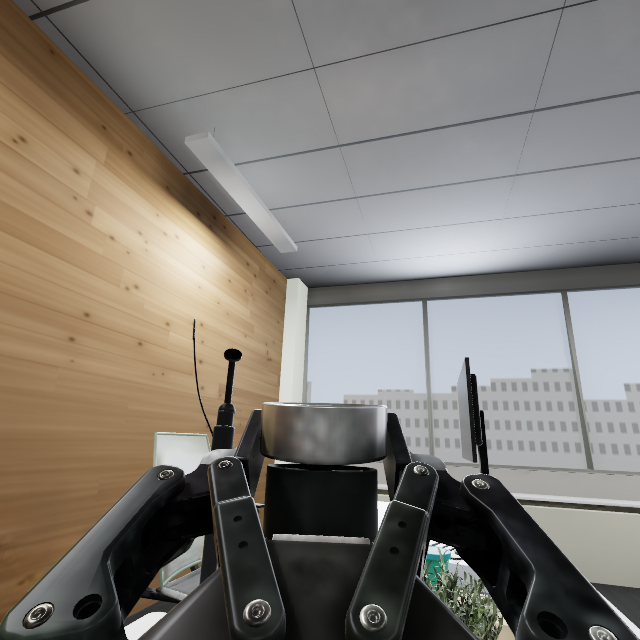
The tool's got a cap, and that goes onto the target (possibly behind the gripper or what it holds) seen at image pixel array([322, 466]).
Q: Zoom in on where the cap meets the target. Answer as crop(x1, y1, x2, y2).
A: crop(180, 320, 410, 550)
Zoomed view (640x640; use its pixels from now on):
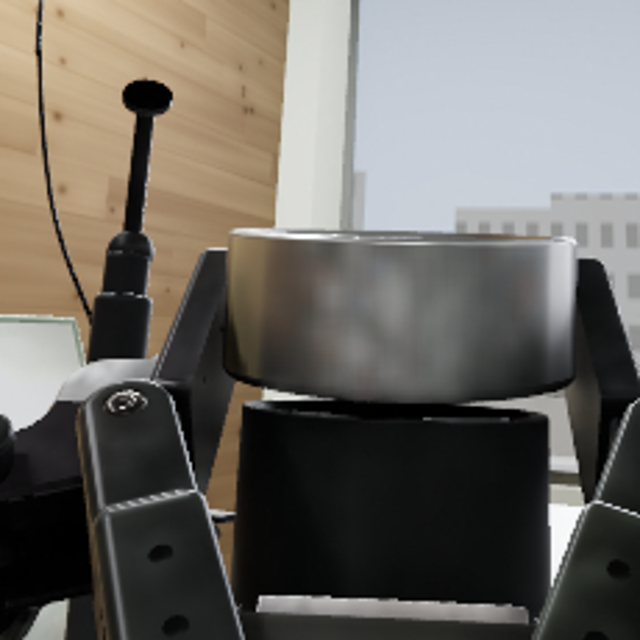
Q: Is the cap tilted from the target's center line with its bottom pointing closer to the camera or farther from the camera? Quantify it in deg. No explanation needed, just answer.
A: 6° farther
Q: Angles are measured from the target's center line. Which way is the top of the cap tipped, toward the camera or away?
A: toward
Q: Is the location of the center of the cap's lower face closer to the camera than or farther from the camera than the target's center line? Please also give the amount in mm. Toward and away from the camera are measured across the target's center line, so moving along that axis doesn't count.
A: Unclear from this view: somewhere between 20 mm closer and 10 mm farther. I'd look again from closer, or from another side.
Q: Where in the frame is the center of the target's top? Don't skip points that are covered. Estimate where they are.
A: (395, 408)
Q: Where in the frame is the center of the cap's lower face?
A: (399, 374)
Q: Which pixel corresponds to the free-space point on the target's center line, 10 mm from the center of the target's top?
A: (397, 342)
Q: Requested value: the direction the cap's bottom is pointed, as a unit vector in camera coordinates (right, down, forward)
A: [-0.03, 0.98, -0.19]
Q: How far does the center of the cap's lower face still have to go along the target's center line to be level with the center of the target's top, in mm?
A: 5 mm
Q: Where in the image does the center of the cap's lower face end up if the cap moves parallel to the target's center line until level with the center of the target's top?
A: (398, 408)
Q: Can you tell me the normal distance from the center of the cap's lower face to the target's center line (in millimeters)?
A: 1
